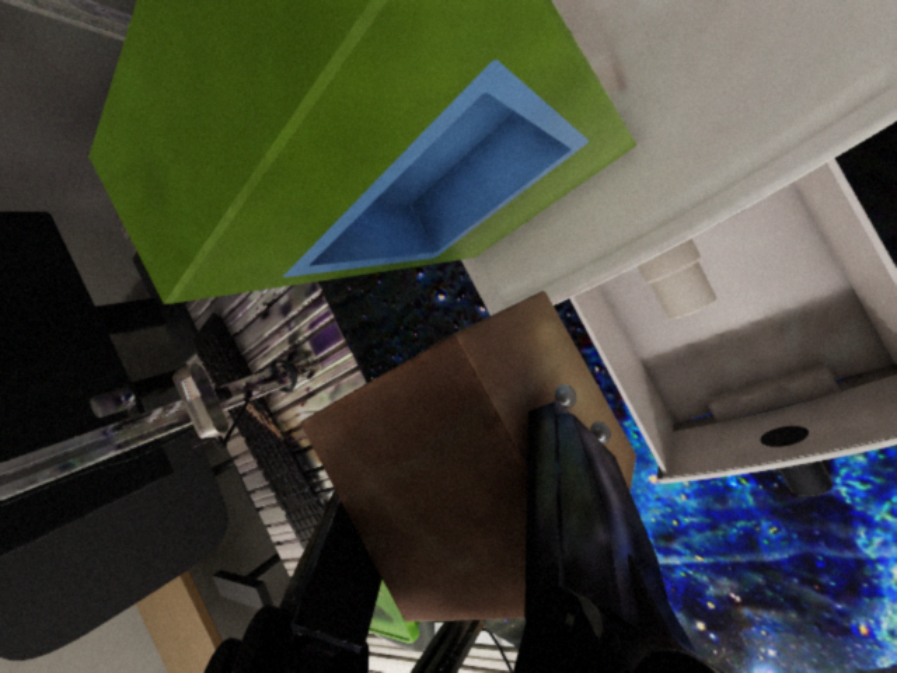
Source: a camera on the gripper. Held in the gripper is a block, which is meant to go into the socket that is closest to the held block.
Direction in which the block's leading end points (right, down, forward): [-0.48, -0.88, 0.03]
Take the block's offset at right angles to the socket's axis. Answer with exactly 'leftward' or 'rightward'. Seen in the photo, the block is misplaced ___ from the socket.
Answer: leftward
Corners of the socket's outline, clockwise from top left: (308,266), (485,91), (571,149), (436,252)
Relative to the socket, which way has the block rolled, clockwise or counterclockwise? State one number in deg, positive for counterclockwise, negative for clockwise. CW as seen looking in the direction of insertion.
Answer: -0.8
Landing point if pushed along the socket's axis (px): (378,249)
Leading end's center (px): (432,350)
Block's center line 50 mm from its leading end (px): (515,504)
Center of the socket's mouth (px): (451,202)
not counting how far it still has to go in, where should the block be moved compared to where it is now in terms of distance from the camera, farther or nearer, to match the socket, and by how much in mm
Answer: nearer, 4.2 mm
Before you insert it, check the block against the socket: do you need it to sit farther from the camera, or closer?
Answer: Closer
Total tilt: 0.5 deg
